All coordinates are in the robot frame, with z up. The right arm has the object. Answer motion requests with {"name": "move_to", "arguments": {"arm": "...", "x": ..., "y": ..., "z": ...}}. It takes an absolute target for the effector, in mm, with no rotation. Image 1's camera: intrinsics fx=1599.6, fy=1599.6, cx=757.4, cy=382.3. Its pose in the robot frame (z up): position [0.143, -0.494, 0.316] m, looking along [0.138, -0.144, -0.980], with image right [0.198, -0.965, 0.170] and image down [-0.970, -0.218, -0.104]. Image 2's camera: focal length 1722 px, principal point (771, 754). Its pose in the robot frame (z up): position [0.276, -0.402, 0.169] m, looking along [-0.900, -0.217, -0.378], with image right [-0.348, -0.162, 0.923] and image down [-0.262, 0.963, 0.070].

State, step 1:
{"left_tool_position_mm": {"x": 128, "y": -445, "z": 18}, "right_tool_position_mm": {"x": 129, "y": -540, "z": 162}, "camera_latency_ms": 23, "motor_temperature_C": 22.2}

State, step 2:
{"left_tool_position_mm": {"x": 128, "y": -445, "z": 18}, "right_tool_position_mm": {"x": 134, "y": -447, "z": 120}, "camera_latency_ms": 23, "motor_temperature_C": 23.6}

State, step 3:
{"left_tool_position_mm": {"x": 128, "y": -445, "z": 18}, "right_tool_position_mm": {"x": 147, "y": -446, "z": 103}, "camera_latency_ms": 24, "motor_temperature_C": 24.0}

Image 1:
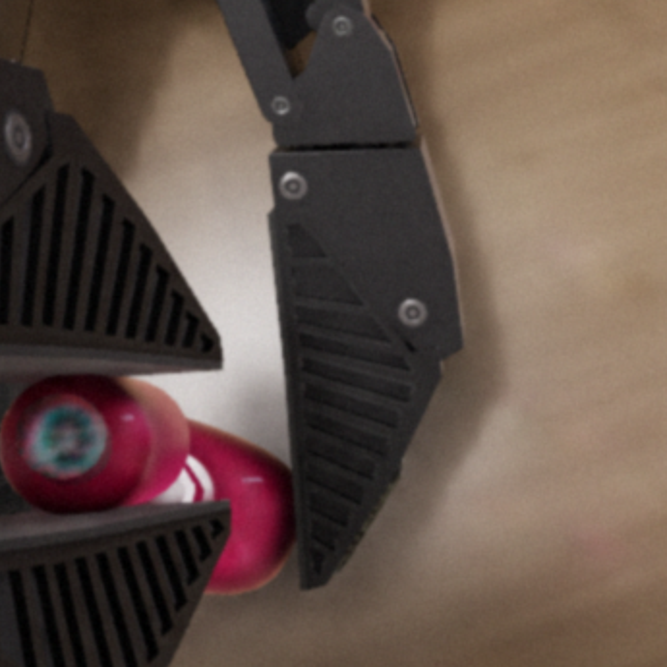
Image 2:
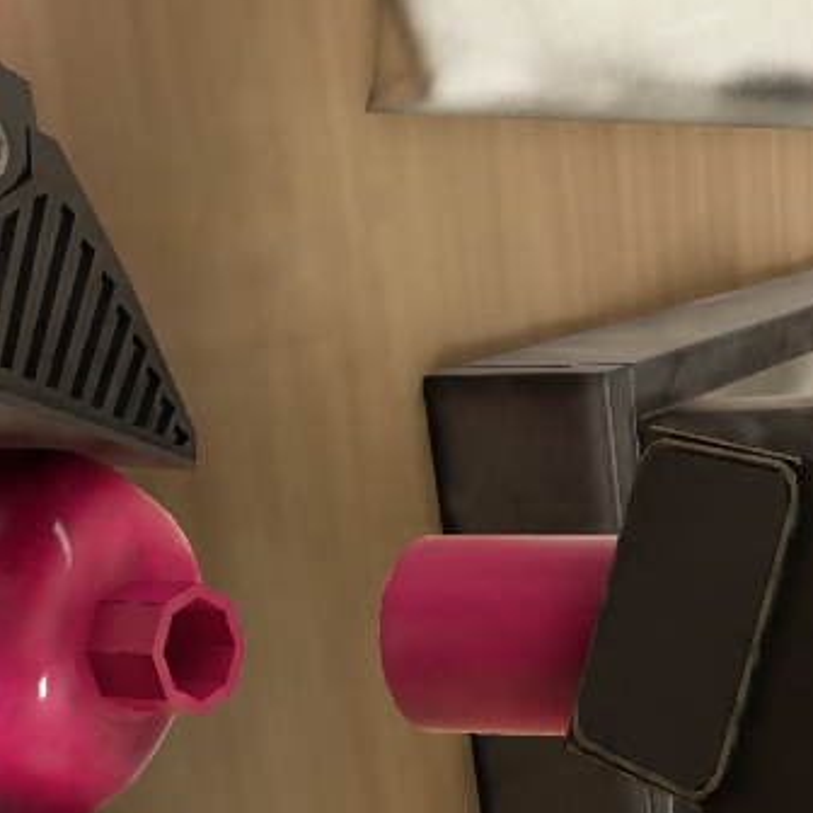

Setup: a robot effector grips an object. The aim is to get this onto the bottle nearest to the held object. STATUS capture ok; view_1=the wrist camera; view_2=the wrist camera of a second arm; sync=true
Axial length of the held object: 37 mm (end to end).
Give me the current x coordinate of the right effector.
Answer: 147 mm
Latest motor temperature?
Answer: 24.0 C
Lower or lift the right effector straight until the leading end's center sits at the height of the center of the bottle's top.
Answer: {"name": "move_to", "arguments": {"arm": "right", "x": 147, "y": -446, "z": 72}}
